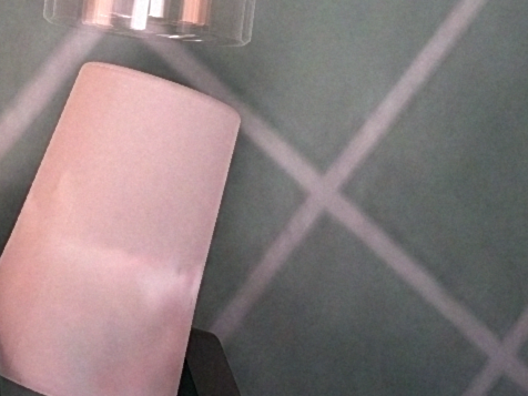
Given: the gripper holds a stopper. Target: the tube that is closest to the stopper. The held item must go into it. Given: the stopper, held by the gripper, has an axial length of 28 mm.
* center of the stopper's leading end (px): (162, 87)
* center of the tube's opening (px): (146, 30)
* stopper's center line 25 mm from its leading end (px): (76, 349)
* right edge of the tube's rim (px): (241, 41)
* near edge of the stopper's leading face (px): (169, 79)
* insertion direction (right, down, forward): [0.12, -0.99, -0.03]
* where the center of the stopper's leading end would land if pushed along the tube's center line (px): (169, 33)
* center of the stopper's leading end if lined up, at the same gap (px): (139, 84)
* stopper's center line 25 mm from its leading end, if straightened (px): (131, 345)

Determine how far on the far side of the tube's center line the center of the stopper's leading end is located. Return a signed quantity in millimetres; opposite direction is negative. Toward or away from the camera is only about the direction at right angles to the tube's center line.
-0.2

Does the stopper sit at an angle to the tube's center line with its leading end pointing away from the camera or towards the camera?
away

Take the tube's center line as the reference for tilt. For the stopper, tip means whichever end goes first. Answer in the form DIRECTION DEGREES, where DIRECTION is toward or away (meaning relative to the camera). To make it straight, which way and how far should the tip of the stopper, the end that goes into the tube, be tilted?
toward 14

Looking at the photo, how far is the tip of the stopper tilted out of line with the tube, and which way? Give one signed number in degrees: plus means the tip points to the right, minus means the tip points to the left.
12°
